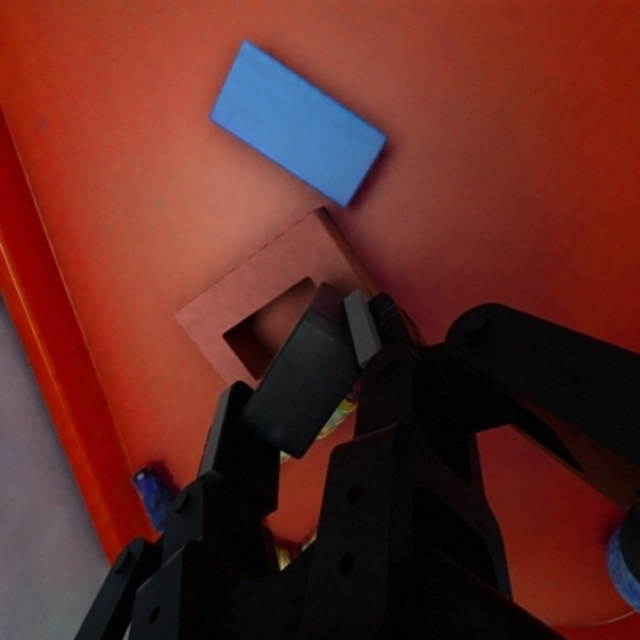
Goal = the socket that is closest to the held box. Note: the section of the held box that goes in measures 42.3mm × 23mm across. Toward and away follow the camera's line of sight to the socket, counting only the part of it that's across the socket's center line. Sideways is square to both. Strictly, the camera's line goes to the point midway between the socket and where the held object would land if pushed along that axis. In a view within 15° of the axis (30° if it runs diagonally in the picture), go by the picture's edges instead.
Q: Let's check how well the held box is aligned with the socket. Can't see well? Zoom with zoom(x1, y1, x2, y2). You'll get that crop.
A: zoom(160, 190, 470, 500)
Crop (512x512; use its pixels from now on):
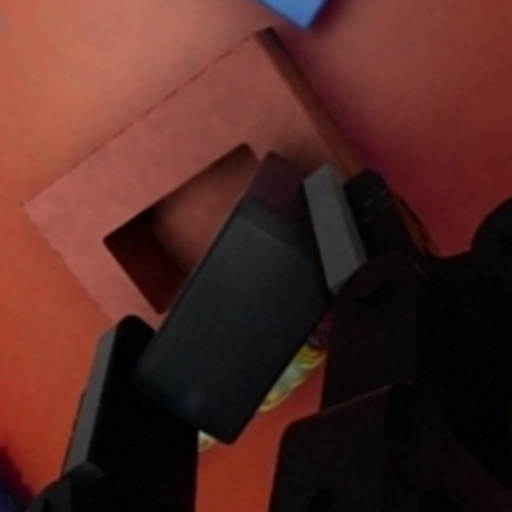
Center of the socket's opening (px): [200, 233]
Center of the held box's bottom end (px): [265, 250]
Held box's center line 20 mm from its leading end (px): [252, 282]
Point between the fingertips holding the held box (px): [244, 298]
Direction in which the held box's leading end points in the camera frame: [0.13, -0.27, 0.95]
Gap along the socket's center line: 3.1 mm
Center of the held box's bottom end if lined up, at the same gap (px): [197, 237]
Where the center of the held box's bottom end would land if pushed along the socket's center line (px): [267, 245]
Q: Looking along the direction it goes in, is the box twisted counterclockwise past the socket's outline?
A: Yes.
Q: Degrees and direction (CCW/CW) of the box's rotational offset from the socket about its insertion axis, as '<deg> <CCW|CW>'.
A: 24 CCW
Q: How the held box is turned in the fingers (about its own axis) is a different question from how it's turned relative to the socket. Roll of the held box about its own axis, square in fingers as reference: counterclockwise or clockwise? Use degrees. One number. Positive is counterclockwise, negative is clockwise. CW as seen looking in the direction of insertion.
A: 20
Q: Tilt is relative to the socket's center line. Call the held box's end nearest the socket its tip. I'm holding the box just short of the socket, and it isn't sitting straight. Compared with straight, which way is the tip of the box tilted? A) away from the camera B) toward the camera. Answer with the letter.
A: A
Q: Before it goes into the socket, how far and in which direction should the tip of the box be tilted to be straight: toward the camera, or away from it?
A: 2° toward the camera
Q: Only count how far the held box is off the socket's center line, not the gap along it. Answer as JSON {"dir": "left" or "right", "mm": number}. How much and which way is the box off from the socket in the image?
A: {"dir": "right", "mm": 14.9}
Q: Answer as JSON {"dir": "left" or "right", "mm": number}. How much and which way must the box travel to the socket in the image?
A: {"dir": "left", "mm": 14.9}
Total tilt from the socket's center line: 2°
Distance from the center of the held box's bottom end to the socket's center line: 15.8 mm
